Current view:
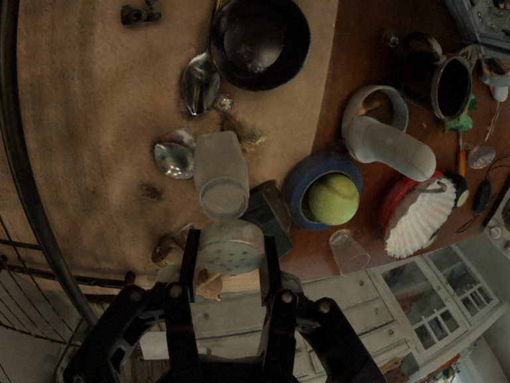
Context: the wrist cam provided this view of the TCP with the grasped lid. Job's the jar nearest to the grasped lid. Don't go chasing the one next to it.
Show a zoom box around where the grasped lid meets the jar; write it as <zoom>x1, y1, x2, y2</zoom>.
<zoom>160, 160, 280, 280</zoom>
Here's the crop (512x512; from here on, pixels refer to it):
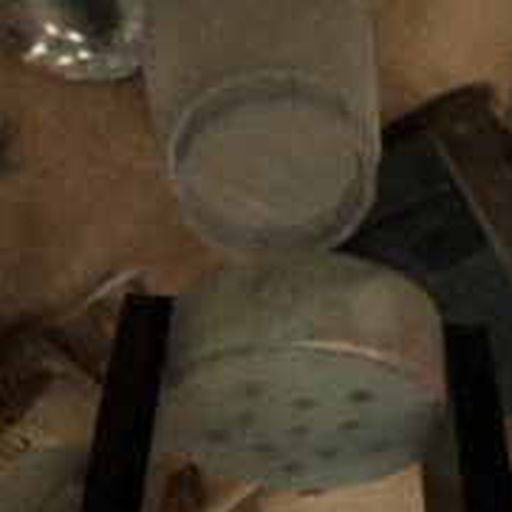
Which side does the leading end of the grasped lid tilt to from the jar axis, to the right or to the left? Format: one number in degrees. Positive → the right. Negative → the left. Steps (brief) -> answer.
Leading end at (301,334)
10 mm back along its center line: (299,392)
If it were straight, that would be at (309,384)
The difference has a component of 10.6 px to the left
At about 7.21 px/mm, that's 10.6 / 7.21 = 1.5 mm
Its back end leans asin(1.5 / 10) = 9° that way, so its leading end points to the right
Final answer: 9
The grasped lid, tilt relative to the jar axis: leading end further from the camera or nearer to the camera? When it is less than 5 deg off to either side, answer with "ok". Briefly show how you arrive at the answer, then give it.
If it were straight, the grasped lid would be seen about 44° from end-on
It's seen about 54° from end-on
Its back end leans 54 - 44 = 10° further from the camera, so its leading end points nearer to the camera
Final answer: Nearer
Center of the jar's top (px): (277,188)
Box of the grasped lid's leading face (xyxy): [160, 244, 442, 408]
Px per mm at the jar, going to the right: 5.8
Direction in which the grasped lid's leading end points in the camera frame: [-0.05, -0.68, 0.73]
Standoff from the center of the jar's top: 36.5 mm
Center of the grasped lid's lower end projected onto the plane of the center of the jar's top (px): (277,187)
